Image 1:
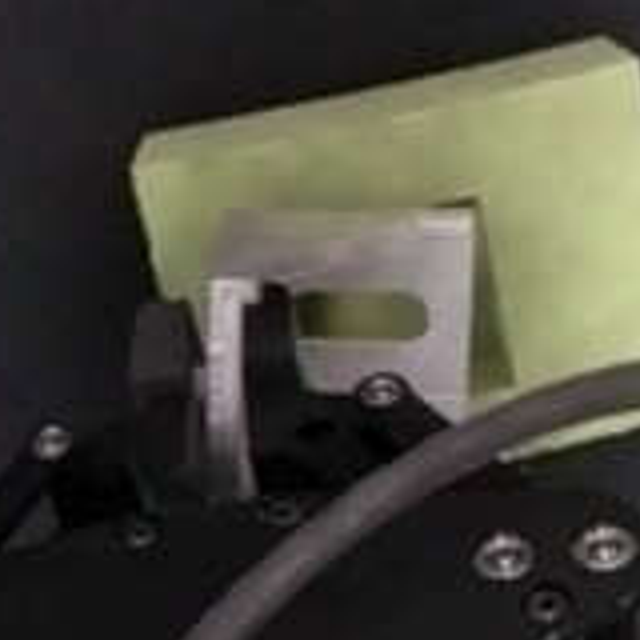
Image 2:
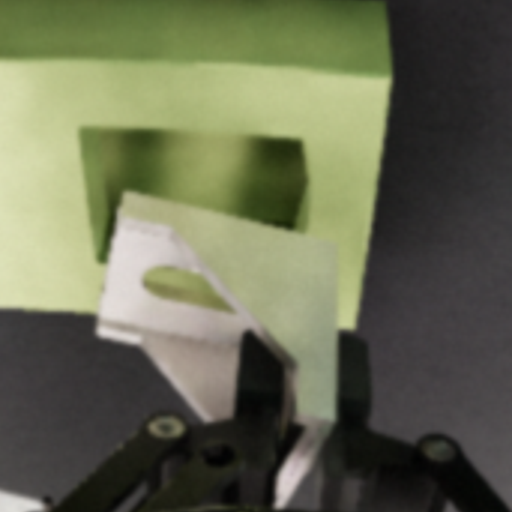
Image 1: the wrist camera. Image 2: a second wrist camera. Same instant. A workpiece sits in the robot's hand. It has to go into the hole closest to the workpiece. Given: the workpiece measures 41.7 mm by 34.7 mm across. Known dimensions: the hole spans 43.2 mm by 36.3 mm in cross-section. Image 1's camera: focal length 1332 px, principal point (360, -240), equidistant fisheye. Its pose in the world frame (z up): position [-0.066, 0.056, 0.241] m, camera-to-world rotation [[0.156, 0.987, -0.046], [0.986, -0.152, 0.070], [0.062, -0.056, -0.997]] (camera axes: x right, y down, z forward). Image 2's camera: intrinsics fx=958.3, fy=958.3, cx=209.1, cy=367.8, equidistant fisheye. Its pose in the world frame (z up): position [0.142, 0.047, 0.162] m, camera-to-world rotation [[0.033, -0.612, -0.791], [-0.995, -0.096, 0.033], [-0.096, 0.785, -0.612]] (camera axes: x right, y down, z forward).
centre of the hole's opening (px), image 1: (373, 321)
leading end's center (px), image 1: (341, 306)
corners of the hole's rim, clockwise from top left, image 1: (223, 248), (478, 195), (516, 385), (271, 438)
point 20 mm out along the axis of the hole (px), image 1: (382, 365)
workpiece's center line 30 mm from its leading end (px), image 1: (350, 374)
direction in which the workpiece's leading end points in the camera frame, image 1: [-0.06, 0.08, 1.00]
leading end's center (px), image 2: (215, 268)
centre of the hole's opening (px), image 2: (197, 204)
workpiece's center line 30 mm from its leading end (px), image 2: (199, 397)
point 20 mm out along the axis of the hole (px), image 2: (185, 280)
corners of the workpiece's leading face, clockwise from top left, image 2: (126, 234), (312, 276), (300, 301), (120, 262)
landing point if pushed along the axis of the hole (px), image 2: (220, 233)
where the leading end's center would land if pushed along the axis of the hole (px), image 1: (338, 286)
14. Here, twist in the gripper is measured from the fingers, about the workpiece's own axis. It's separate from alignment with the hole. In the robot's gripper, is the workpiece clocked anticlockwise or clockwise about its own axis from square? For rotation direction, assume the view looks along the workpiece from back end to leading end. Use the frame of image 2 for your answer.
clockwise
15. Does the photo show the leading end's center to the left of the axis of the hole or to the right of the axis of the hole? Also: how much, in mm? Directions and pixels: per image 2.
right, 5.3 mm
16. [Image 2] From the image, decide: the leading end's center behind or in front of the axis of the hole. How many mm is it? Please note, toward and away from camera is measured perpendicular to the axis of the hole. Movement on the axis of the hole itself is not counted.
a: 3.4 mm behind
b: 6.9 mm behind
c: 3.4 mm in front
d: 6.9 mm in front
b
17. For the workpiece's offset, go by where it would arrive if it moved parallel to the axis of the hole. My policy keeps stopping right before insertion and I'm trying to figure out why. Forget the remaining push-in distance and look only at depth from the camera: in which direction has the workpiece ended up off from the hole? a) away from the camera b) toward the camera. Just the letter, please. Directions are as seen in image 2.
a
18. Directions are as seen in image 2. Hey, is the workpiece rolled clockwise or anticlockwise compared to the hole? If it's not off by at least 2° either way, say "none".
clockwise
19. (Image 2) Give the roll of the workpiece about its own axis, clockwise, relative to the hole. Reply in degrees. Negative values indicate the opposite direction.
13
